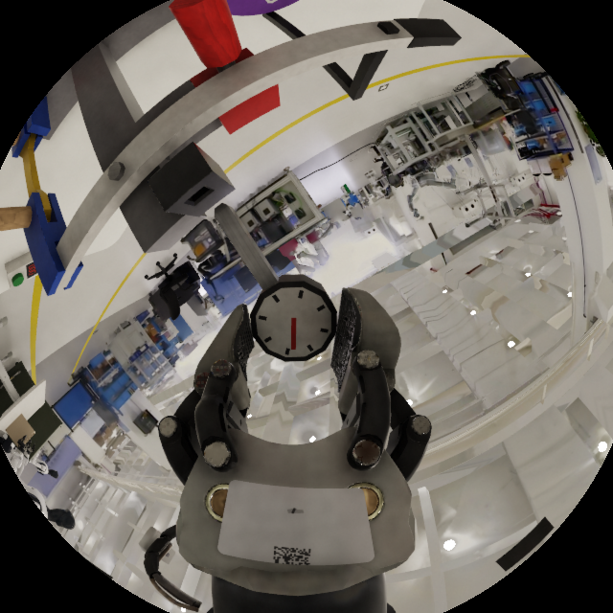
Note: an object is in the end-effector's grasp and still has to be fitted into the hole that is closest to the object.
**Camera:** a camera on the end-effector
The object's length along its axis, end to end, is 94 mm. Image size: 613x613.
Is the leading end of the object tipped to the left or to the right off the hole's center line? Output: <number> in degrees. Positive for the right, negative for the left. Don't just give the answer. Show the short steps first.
Leading end at [219, 205]
50 mm back along its center line: [271, 284]
If it were straight, that would be at [272, 283]
The difference has a component of 1.1 px to the left
At about 1.91 px/mm, that's 1.1 / 1.91 = 0.6 mm
Its back end leans asin(0.6 / 50) = 1° that way, so its leading end points to the right
Answer: 1
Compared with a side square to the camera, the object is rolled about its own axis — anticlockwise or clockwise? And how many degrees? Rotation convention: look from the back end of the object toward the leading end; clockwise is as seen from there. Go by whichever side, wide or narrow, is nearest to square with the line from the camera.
Anticlockwise, 12°
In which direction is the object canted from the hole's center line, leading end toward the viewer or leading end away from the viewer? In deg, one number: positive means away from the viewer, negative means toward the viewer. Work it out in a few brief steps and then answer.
If it were straight, the object would be seen about 73° from end-on
It's seen about 74° from end-on
Its back end leans 74 - 73 = 1° away from the viewer, so its leading end points toward the viewer
Answer: -1
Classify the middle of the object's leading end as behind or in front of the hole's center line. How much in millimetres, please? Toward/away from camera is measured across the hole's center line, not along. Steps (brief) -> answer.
Leading end at [219, 205], hole at [199, 196]
Gap along the axis ≈ 7.9 mm
Pushed straight in, it lands at [212, 194]
Its miss has a component of 5.7 px away from the viewer
Scale that way ≈ 0.66 px/mm
Offset = 5.7 / 0.66 = 8.6 mm
Answer: Behind, 8.6 mm
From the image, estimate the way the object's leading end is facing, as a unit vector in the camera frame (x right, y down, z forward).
[-0.53, -0.80, -0.28]
